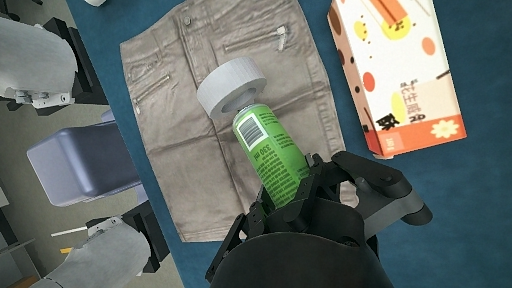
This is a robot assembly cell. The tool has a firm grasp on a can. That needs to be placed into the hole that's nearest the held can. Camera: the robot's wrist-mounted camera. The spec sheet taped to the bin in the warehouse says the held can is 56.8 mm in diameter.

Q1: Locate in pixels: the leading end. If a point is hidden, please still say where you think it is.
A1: (248, 115)

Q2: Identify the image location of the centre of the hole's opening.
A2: (239, 100)

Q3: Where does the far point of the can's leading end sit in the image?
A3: (253, 123)

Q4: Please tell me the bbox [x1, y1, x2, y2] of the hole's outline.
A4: [221, 87, 256, 112]

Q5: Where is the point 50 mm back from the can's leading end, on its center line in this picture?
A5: (267, 144)

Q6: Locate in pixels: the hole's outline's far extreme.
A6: (241, 105)

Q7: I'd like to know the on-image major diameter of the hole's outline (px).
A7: 42 px

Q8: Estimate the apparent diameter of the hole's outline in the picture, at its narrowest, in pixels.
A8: 11 px

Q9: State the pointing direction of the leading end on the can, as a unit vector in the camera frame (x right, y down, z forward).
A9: [-0.48, -0.79, 0.38]

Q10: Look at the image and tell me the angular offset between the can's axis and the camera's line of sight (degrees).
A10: 57 deg

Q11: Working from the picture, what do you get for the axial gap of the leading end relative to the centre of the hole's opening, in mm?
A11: 26 mm

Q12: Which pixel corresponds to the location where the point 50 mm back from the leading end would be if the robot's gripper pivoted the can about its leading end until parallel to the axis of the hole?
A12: (268, 146)

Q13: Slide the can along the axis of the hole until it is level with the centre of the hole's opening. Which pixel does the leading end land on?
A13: (238, 99)

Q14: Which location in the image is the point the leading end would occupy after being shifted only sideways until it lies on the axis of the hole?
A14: (249, 116)

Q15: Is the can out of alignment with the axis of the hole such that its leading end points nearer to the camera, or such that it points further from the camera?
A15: further

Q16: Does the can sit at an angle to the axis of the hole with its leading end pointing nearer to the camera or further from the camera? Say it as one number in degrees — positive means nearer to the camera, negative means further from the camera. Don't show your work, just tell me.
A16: -23

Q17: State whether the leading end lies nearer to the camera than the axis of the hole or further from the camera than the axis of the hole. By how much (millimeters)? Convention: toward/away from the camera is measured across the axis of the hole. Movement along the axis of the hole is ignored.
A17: Unclear from this view: probably between 16 mm nearer and 6 mm further. I'd look again from closer, or from another side.
